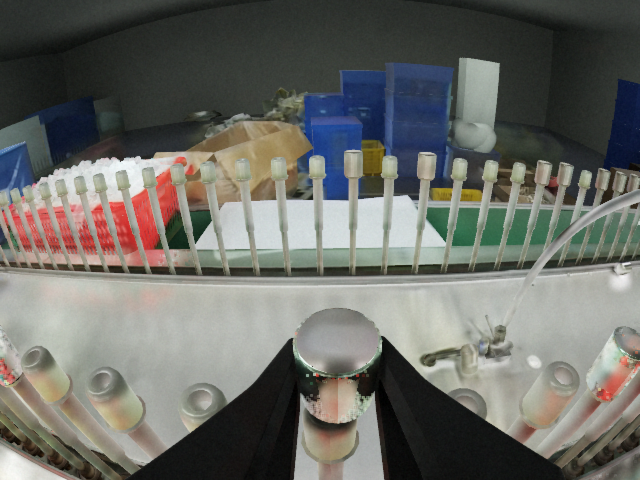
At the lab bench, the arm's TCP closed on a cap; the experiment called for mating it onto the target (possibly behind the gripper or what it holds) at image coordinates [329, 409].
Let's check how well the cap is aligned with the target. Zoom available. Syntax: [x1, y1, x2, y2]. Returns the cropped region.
[220, 310, 380, 470]
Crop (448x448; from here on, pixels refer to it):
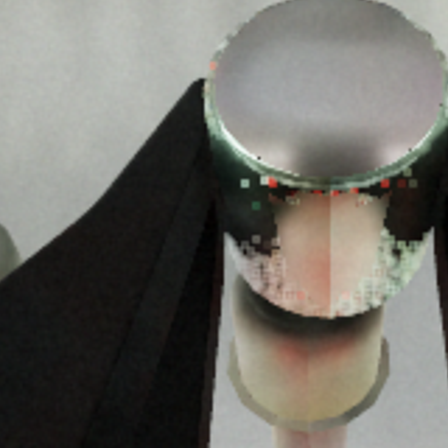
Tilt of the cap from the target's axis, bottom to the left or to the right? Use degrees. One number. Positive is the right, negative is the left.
+1
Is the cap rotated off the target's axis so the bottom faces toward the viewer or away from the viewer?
Away
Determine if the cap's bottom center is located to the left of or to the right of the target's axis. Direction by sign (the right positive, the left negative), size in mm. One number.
+2.5
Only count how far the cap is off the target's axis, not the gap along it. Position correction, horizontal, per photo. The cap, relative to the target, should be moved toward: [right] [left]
Left
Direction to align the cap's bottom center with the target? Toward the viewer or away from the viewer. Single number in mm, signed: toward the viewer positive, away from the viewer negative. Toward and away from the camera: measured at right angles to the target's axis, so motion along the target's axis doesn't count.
+4.7
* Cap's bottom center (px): [328, 227]
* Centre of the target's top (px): [307, 277]
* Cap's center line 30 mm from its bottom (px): [328, 92]
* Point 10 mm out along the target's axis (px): [307, 238]
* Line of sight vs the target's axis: 29°
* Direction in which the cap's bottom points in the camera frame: [0.04, 0.81, 0.58]
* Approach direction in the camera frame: [0.02, 0.86, 0.51]
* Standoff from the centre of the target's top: 5.2 mm
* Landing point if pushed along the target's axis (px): [327, 247]
